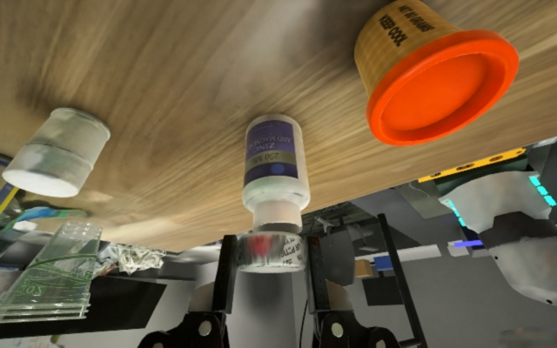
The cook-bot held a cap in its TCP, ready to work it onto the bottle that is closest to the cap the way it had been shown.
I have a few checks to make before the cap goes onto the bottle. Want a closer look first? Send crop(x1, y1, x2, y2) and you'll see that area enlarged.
crop(210, 190, 330, 310)
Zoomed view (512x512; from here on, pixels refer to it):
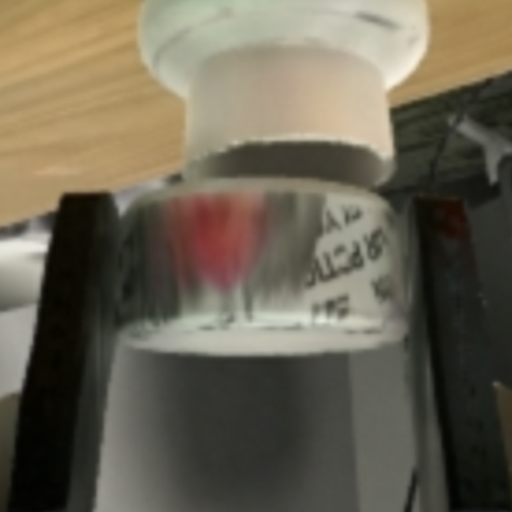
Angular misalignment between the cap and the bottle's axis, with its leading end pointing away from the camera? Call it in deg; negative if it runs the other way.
-4
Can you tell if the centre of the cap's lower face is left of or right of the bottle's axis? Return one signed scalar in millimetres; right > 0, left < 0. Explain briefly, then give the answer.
Leading end at (258, 207), bottle at (289, 174)
Gap along the axis ≈ 4.1 mm
Pushed straight on, it lands at (257, 178)
Its miss has a component of 32.1 px left
Scale that way ≈ 6.85 px/mm
Offset = 32.1 / 6.85 = 4.7 mm
Final answer: -4.7
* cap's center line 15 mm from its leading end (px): (258, 320)
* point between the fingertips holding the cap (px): (261, 206)
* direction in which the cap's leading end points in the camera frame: [-0.02, -0.87, 0.49]
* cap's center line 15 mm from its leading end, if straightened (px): (260, 319)
